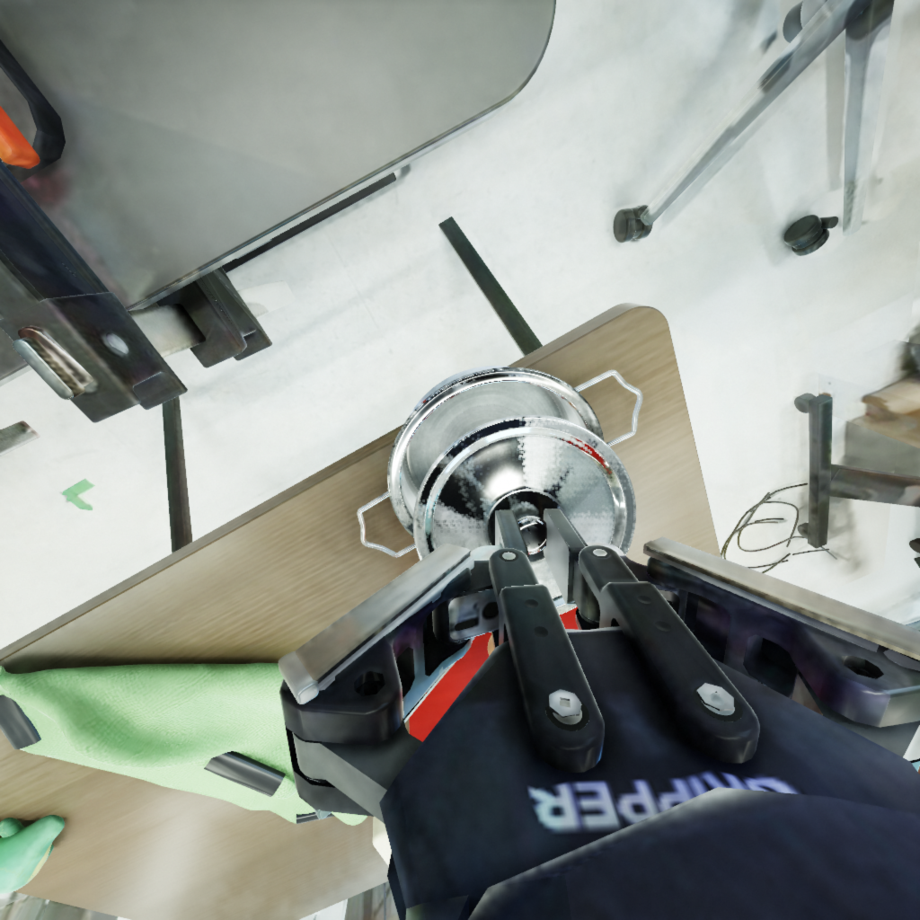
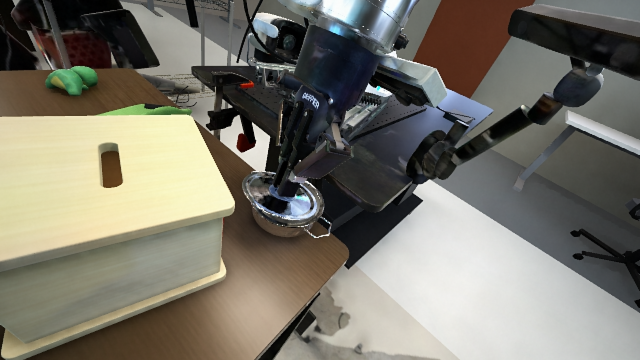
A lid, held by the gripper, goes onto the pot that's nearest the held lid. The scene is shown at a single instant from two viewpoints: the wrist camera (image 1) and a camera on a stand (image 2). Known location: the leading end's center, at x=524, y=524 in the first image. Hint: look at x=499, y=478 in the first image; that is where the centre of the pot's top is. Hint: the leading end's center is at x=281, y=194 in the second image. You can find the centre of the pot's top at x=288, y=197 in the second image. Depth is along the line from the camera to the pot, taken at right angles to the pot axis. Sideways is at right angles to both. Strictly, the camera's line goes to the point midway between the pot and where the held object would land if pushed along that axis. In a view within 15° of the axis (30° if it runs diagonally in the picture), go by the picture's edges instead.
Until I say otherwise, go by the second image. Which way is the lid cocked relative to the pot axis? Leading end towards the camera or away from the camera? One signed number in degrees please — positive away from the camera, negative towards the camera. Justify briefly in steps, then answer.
If it were straight, the lid would be seen about 47° from end-on
It's seen about 59° from end-on
Its rear end leans 59 - 47 = 12° away from the camera, so its leading end points towards the camera
So: -12
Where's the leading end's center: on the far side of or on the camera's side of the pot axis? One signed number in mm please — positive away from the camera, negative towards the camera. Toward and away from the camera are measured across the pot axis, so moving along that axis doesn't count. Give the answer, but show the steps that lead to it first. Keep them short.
The second image: leading end at x=281, y=194, pot at x=288, y=197
The first image: leading end at x=524, y=524, pot at x=499, y=478
Let g be the gap along the axis, d the offset away from the second image's camera, and s the offset to the right in the second image
s ≈ -10.2 mm
In the second image it looks 1.0 mm out along the axis: 0.73 g + 0.68 d + 0.01 s = 1.0
In the first image it looks 22.8 mm out along the axis: 0.55 g - 0.65 d - 0.52 s = 22.8
Solving: g = 14.9 mm, d = -14.3 mm
So: -14.3
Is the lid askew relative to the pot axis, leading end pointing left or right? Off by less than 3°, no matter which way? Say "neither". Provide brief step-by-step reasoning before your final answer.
Leading end at x=281, y=194
10 mm back along its center line: x=283, y=188
If it were straight, that would be at x=282, y=188
The difference has a component of 1.1 px right
At about 0.82 px/mm, that's 1.1 / 0.82 = 1.3 mm
Its rear end leans asin(1.3 / 10) = 7° that way, so its leading end points left
So: left
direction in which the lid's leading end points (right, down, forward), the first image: [-0.04, -0.27, 0.96]
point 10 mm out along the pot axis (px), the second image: x=290, y=192
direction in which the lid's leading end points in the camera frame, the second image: [-0.41, 0.82, 0.41]
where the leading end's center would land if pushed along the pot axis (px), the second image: x=279, y=203
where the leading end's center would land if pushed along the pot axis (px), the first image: x=515, y=505
